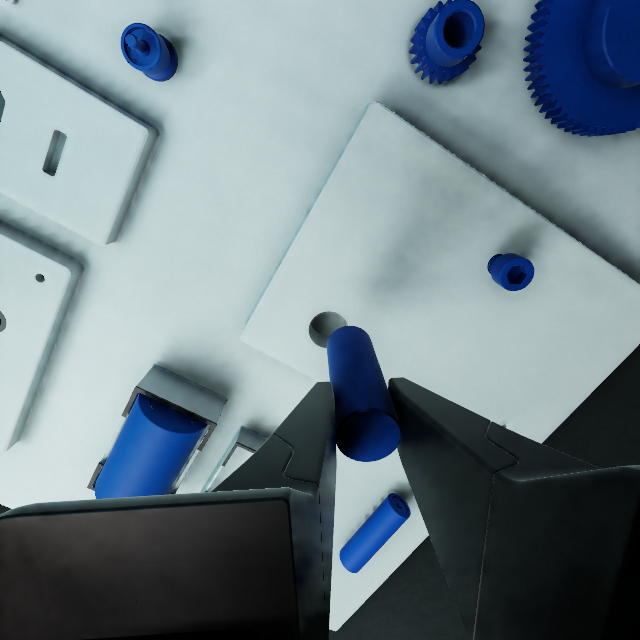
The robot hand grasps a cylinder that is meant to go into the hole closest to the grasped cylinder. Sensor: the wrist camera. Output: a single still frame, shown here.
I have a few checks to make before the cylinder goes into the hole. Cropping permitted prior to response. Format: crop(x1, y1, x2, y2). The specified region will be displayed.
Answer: crop(250, 210, 460, 420)
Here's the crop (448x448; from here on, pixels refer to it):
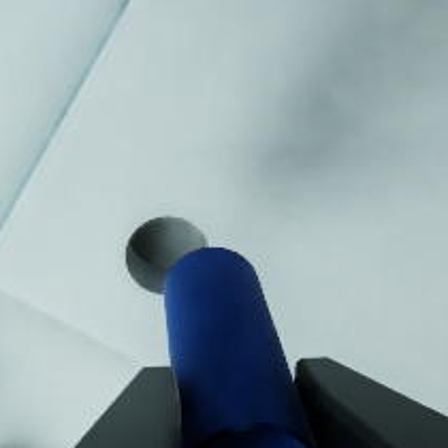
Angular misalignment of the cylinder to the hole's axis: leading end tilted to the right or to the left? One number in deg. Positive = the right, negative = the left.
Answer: -1.4
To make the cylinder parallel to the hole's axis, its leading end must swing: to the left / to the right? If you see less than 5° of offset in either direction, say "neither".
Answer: neither
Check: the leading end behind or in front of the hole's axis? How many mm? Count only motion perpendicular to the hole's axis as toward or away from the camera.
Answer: In front, 4.0 mm
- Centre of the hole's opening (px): [168, 256]
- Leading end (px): [211, 289]
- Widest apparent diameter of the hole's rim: 85 px
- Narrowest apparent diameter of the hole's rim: 78 px
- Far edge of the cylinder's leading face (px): [215, 331]
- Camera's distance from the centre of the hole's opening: 16.3 cm
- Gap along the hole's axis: 25.3 mm
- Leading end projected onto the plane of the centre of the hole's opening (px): [202, 234]
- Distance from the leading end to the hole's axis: 8.2 mm
